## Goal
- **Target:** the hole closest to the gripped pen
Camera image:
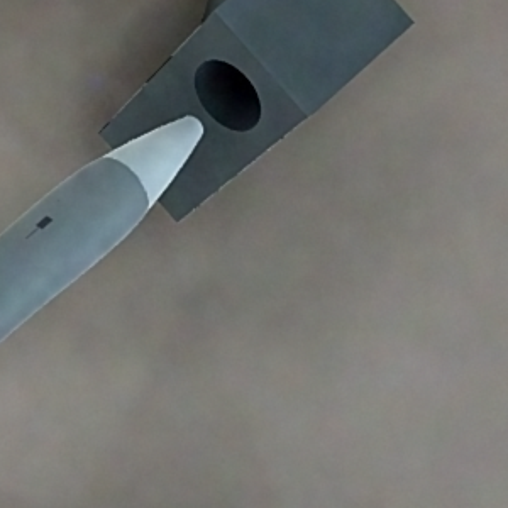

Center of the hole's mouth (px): (227, 96)
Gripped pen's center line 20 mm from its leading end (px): (98, 205)
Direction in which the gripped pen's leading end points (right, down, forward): [0.69, -0.59, 0.42]
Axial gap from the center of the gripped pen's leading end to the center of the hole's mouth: 5.1 mm
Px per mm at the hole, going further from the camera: 4.6
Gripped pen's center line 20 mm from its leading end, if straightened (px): (100, 206)

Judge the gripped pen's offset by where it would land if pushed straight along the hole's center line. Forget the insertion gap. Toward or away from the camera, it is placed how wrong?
Too far away from the camera
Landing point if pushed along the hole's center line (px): (217, 106)
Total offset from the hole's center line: 3.0 mm
